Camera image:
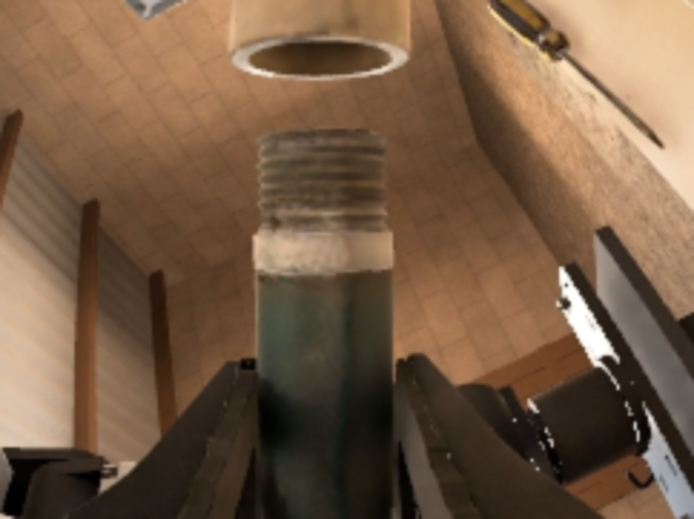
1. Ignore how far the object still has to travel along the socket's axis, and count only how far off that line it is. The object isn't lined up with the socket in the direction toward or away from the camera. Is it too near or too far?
Too far
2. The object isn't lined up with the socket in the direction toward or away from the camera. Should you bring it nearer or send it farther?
Nearer
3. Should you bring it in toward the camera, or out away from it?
In toward the camera
